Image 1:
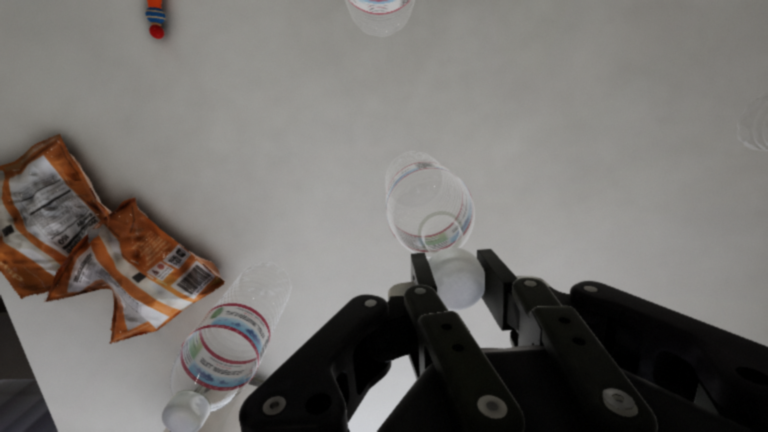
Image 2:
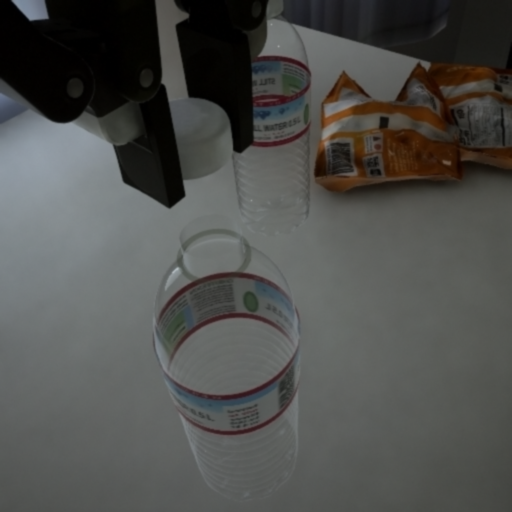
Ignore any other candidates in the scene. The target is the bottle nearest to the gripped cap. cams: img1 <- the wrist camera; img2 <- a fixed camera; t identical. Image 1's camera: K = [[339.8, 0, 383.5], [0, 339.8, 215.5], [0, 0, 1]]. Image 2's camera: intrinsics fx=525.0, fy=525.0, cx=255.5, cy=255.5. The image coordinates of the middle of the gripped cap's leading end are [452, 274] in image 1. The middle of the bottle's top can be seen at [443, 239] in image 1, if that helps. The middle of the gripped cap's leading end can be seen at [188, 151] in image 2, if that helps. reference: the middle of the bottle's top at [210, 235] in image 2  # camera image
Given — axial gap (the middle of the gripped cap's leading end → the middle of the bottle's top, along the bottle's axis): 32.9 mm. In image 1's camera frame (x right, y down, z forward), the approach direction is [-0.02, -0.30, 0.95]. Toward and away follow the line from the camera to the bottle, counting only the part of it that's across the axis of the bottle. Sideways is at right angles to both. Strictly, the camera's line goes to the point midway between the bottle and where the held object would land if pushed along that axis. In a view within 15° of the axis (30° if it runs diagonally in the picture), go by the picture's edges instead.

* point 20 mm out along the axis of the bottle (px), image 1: [451, 253]
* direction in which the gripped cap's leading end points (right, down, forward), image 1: [-0.01, -0.26, 0.97]
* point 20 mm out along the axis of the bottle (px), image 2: [202, 192]
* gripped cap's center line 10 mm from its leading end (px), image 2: [184, 125]
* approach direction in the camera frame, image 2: [0.07, 0.68, 0.73]
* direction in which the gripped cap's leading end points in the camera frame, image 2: [0.04, 0.66, 0.75]
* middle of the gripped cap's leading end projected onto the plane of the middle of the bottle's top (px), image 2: [203, 226]
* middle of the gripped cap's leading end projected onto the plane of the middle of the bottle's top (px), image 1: [440, 248]
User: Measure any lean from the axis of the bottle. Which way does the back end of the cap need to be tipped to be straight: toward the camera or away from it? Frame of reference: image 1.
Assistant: The back end needs to be tipped away from the camera.
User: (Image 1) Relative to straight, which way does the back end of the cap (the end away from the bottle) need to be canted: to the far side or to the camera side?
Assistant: Far side
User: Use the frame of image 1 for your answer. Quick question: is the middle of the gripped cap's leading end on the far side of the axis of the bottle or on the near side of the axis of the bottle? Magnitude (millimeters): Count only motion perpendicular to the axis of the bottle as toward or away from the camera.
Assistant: 4 mm to the far side
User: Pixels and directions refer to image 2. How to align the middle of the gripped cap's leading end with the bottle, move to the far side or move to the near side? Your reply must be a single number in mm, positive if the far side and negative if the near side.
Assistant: -5
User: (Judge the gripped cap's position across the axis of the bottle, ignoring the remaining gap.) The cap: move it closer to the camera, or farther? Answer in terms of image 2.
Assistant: Closer
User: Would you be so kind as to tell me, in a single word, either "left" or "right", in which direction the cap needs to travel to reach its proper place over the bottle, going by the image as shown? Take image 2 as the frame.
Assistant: right
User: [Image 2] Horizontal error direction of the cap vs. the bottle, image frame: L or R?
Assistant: L
